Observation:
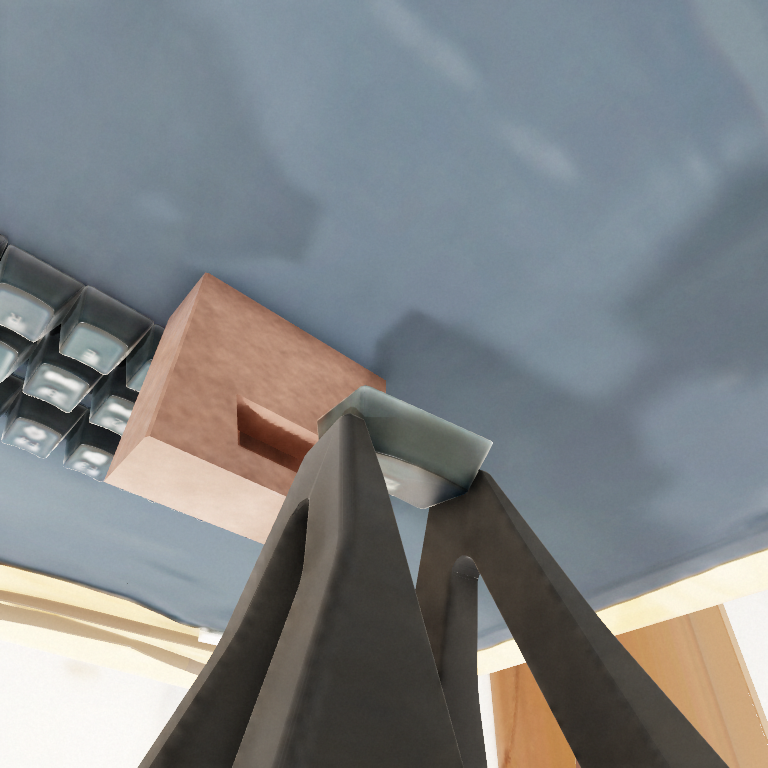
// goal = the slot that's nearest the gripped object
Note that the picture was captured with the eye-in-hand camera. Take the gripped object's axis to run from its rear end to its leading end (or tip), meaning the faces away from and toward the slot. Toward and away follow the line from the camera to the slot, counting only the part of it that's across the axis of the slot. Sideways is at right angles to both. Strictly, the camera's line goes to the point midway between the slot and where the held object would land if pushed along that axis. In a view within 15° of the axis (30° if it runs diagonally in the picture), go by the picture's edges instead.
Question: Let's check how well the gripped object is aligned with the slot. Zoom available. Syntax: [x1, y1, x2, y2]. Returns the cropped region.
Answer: [140, 370, 530, 760]
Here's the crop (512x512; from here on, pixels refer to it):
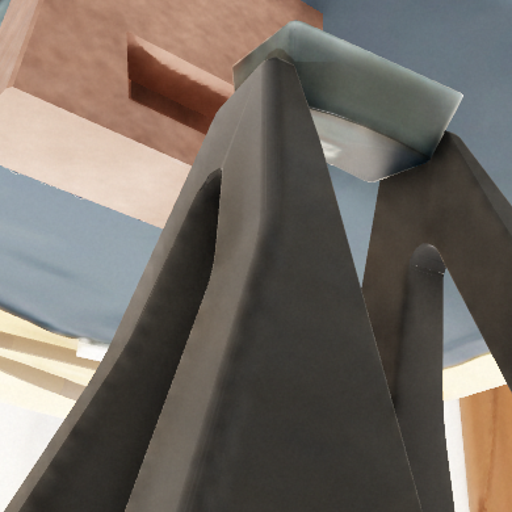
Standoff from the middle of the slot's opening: 0.022 m

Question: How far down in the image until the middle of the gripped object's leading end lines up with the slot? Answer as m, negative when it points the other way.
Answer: -0.014

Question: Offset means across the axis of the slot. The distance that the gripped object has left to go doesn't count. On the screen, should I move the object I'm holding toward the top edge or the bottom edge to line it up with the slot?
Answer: top
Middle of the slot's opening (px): (198, 98)
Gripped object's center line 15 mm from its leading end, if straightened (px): (381, 81)

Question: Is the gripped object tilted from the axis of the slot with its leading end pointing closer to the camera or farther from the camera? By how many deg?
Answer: Farther, 13.1°

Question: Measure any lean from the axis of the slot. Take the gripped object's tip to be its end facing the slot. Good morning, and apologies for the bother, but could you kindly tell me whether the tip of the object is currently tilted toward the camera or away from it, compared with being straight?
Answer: Away

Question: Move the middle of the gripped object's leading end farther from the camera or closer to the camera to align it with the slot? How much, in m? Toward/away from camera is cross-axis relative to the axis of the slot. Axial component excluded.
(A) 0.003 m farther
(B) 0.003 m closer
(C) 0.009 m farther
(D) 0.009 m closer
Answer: C
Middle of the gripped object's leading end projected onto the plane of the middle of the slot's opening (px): (218, 191)
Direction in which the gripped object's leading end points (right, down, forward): [-0.53, 0.42, 0.73]
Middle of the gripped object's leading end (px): (308, 130)
